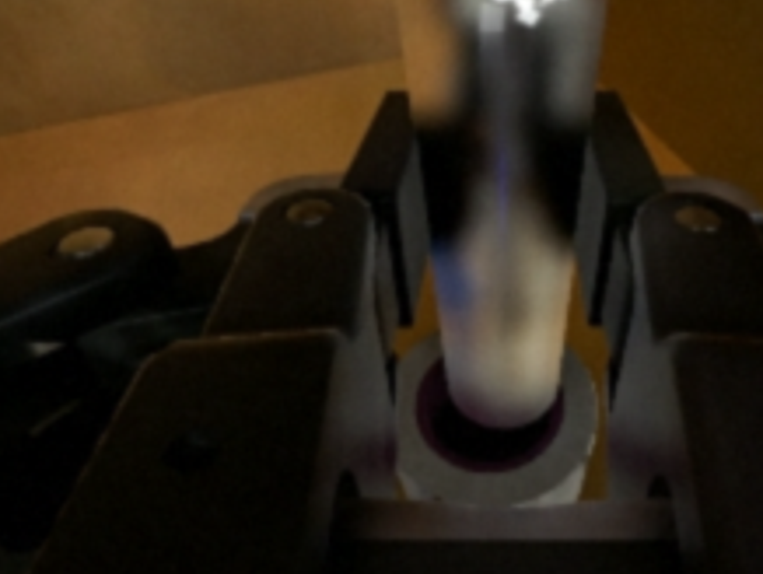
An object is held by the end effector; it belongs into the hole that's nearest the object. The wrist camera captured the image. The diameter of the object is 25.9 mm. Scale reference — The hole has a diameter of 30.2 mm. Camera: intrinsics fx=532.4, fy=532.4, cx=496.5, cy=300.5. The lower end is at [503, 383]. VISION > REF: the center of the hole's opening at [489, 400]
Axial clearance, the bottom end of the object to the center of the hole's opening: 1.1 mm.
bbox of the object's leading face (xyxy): [449, 341, 557, 431]
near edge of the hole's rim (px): [491, 462]
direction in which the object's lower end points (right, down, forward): [0.01, 0.69, 0.73]
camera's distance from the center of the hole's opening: 12.8 cm
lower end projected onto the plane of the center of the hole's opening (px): [503, 385]

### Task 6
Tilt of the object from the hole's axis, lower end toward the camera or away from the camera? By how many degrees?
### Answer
4 deg toward

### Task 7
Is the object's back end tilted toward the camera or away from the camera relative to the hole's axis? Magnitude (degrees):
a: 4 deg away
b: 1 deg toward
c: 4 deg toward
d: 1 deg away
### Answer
a

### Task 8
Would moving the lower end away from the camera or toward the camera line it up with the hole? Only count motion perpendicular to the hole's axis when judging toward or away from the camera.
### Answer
toward

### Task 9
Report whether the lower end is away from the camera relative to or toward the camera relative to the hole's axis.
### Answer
away
